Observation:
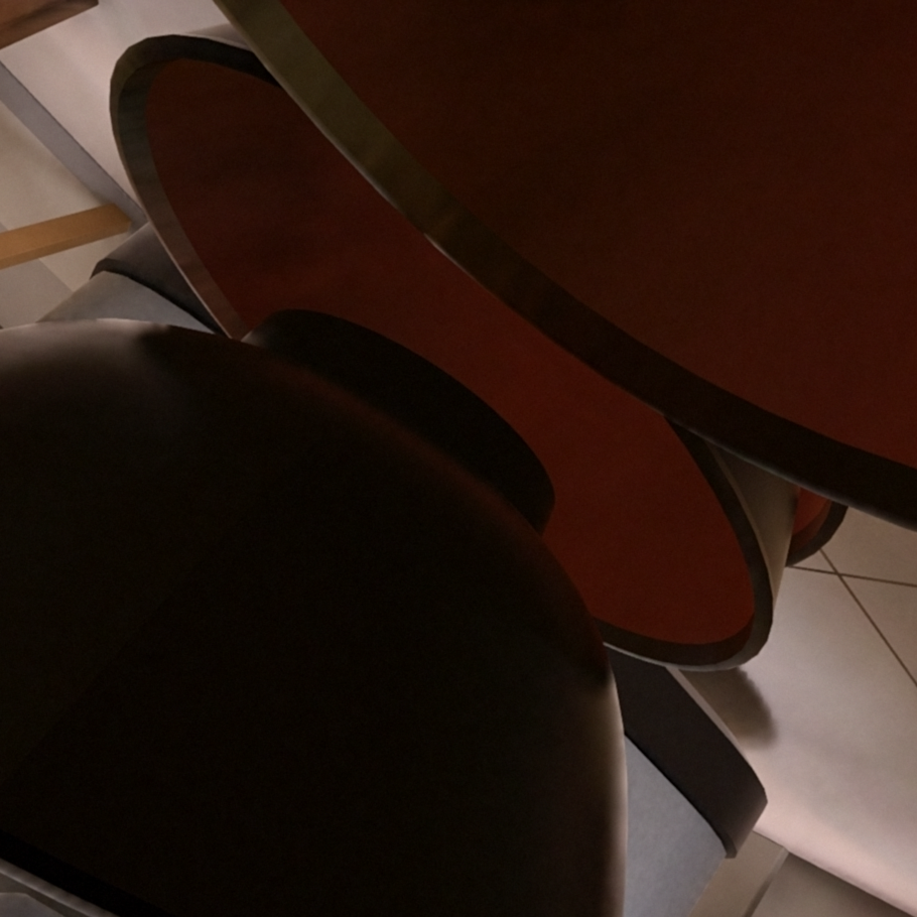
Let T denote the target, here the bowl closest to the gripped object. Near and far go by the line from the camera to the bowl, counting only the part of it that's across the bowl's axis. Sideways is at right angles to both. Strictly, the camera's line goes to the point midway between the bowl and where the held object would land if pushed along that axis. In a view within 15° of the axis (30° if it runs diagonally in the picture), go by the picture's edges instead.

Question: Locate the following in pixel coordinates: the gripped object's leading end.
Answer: (407, 427)

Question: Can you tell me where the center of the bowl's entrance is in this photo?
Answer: (425, 422)

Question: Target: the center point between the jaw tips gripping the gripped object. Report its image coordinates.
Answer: (595, 901)

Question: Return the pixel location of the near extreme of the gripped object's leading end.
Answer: (455, 372)

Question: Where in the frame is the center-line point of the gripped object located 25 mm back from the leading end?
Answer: (313, 568)

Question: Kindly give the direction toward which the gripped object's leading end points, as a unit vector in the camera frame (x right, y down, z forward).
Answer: [0.45, -0.81, 0.38]

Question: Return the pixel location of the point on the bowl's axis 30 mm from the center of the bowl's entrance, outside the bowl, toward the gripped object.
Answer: (289, 564)

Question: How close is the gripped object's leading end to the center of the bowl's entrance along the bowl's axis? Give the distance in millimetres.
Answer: 4.4 mm

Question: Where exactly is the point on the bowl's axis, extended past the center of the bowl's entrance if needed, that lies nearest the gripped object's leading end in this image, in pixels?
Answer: (407, 441)

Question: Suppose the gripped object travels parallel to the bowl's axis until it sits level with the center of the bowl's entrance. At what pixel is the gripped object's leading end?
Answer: (426, 407)

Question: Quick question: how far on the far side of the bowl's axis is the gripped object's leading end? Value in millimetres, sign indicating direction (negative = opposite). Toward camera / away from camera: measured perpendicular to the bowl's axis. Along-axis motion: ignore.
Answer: -6.1

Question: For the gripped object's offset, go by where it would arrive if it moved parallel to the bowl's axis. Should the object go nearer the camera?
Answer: No

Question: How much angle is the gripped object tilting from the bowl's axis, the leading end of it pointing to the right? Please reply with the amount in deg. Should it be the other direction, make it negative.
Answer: -9.4
